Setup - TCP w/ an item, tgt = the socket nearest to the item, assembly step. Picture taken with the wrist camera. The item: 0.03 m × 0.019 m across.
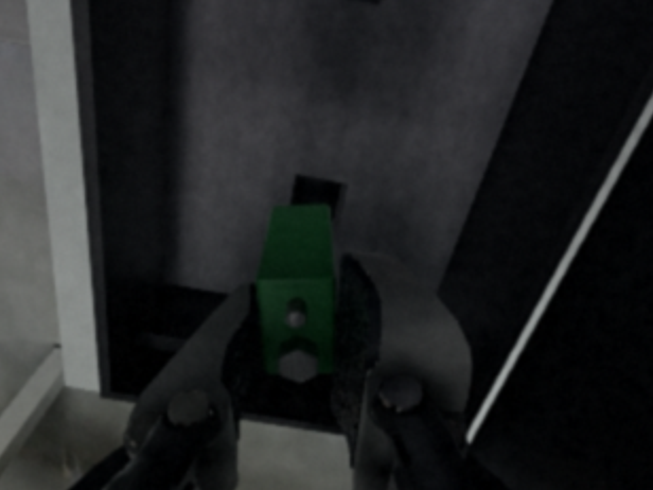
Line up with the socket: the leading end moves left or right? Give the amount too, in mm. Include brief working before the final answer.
Leading end at x=302, y=246, socket at x=314, y=217
Gap along the axis ≈ 34.5 mm
Pushed straight in, it lands at x=304, y=210
Its miss has a component of 9.5 px left
Scale that way ≈ 2.47 px/mm
Offset = 9.5 / 2.47 = 3.8 mm
=> right, 3.8 mm
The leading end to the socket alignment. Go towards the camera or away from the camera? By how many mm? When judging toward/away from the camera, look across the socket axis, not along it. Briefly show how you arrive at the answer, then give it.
Leading end at x=302, y=246, socket at x=314, y=217
Gap along the axis ≈ 34.5 mm
Pushed straight in, it lands at x=304, y=210
Its miss has a component of 6.3 px towards the camera
Scale that way ≈ 2.36 px/mm
Offset = 6.3 / 2.36 = 2.7 mm
=> away, 2.7 mm
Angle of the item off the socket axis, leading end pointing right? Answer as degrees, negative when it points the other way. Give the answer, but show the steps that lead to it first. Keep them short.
Leading end at x=302, y=246
50 mm back along its center line: x=297, y=330
If it were straight, that would be at x=295, y=330
The difference has a component of 2.1 px right
At about 4.0 px/mm, that's 2.1 / 4.0 = 0.5 mm
Its back end leans asin(0.5 / 50) = 1° that way, so its leading end points left
=> -1
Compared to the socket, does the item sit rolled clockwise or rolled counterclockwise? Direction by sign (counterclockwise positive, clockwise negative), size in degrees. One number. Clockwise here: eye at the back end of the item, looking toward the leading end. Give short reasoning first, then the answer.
Across its leading end, its midline runs from x=274, y=247 to x=329, y=245
Matched to the socket, that would run from x=274, y=241 to x=329, y=251
So it's rolled about 12° counterclockwise
=> 12
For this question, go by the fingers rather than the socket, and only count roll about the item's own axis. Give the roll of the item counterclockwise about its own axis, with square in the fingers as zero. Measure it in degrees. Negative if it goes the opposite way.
2
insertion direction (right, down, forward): [0.04, -0.54, 0.84]
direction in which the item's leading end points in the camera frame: [0.03, -0.54, 0.84]
